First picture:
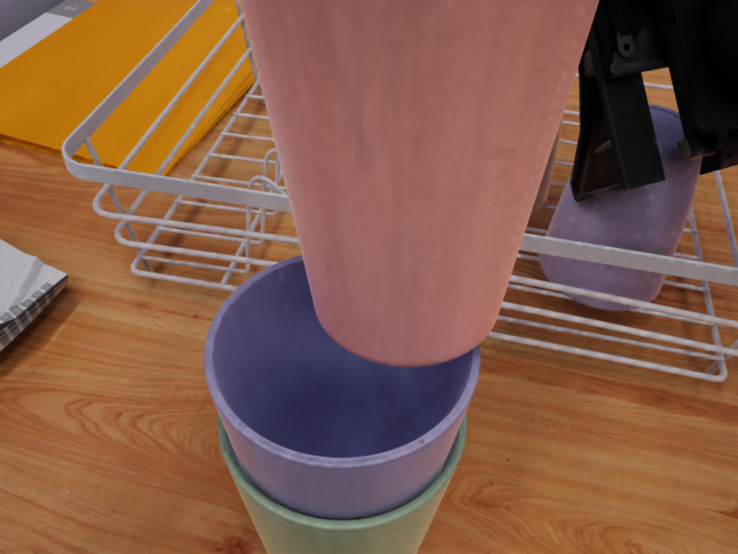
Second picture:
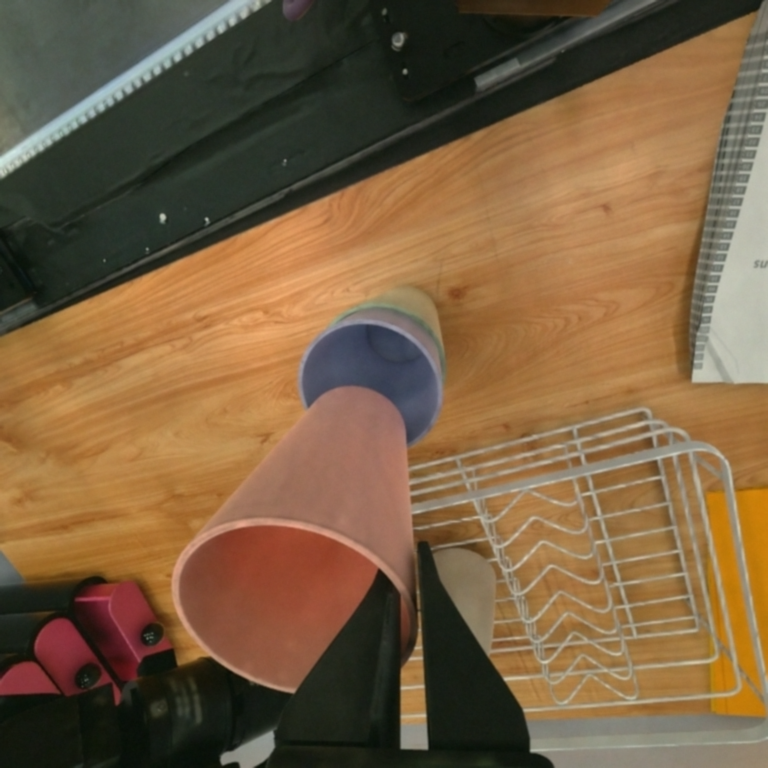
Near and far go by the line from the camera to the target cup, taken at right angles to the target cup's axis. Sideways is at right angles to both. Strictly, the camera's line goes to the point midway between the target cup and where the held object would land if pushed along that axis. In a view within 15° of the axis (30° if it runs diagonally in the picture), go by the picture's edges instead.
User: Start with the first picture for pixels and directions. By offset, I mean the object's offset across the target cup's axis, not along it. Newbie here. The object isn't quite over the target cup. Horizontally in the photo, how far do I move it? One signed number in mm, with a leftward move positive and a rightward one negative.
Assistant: +20 mm
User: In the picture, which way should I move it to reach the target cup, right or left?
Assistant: left
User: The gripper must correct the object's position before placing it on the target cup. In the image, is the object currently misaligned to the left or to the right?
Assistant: To the right
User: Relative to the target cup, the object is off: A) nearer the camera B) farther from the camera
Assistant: B
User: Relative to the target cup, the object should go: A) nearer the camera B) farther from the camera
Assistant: A
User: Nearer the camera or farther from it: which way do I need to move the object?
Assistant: Nearer the camera.
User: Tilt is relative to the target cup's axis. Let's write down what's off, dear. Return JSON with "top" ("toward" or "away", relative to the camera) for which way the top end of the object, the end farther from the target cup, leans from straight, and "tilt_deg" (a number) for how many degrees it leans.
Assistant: {"top": "away", "tilt_deg": 3}
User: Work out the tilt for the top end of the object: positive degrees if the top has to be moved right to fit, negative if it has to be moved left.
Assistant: +2°
